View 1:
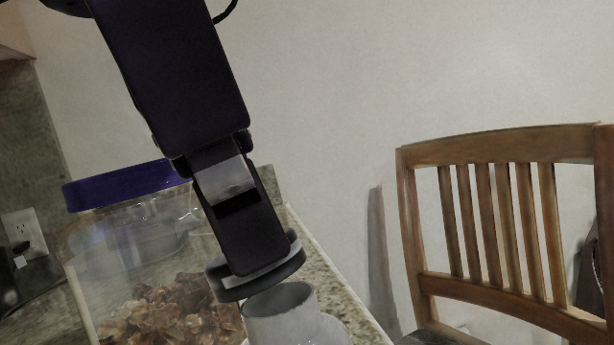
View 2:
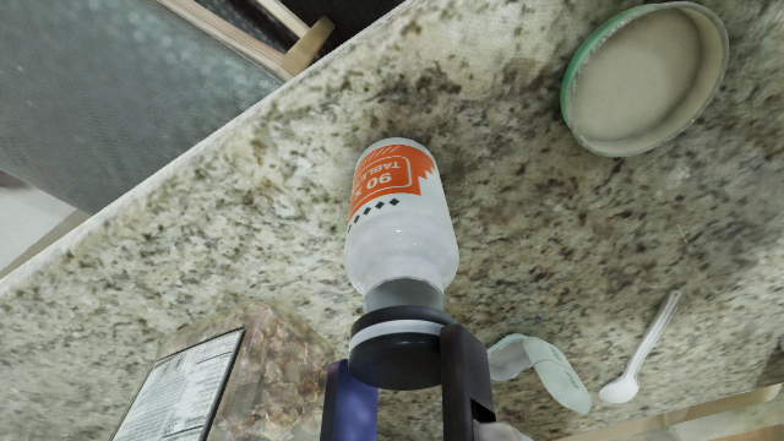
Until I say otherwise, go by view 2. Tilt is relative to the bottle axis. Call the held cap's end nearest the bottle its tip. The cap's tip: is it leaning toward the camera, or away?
toward
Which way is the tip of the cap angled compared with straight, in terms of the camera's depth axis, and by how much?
Toward the camera, 10°
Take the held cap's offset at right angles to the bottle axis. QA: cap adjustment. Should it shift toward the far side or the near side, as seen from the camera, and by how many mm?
Near side, 4.1 mm
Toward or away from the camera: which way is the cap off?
Away from the camera
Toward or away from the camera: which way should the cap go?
Toward the camera
